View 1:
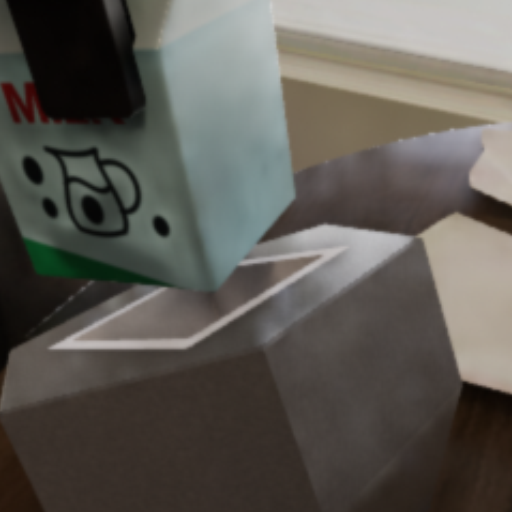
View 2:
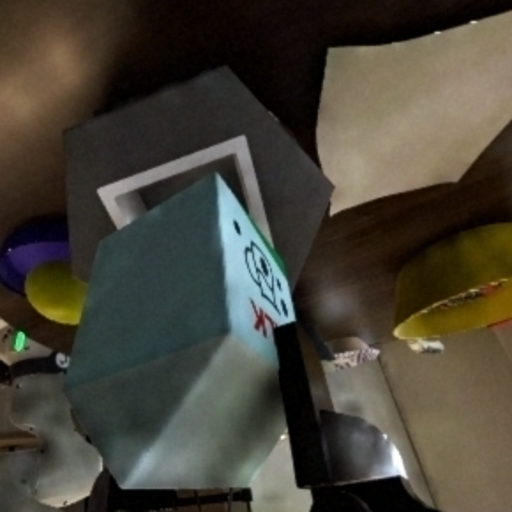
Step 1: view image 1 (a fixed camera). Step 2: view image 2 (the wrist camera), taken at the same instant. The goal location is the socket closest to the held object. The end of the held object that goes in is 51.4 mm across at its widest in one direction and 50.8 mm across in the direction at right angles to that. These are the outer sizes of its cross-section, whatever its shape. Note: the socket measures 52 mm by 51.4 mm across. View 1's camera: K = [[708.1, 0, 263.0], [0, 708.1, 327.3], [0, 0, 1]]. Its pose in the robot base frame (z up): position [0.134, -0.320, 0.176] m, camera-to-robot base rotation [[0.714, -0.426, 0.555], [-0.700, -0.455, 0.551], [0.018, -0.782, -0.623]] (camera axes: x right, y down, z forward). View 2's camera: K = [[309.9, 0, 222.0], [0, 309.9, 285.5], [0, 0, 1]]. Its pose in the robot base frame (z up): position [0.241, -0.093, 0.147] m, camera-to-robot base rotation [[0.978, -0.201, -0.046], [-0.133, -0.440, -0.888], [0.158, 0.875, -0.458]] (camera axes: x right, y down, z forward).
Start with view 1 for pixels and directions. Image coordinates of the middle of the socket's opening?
[196, 298]

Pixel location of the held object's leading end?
[172, 236]

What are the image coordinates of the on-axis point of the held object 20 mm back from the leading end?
[154, 164]

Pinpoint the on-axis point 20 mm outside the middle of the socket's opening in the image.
[169, 227]

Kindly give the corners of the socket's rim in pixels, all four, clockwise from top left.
[68, 342], [200, 270], [326, 253], [190, 338]

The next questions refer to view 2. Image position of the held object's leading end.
[197, 250]

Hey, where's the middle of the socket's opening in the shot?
[196, 234]

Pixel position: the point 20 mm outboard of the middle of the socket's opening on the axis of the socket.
[196, 256]

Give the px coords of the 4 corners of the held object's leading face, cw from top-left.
[98, 238], [216, 168], [283, 261], [185, 301]

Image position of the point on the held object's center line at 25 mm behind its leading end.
[198, 306]

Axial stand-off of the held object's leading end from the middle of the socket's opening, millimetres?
17.4 mm

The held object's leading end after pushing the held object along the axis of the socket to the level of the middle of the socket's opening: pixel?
[197, 232]

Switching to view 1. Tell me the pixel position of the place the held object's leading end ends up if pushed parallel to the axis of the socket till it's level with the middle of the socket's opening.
[195, 297]

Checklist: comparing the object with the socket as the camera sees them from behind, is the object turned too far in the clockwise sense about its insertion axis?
No

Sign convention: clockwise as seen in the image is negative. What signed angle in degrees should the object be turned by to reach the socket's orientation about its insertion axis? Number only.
-15

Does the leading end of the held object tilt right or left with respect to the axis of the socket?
left

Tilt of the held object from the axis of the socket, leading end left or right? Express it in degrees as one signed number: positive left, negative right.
+6

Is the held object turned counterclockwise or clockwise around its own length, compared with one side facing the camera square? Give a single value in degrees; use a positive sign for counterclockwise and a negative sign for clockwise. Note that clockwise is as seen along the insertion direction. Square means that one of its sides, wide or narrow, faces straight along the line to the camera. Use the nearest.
-35

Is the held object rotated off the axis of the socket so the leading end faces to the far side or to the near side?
far side

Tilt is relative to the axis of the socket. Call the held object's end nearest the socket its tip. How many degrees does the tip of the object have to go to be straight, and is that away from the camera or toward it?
19°, toward the camera
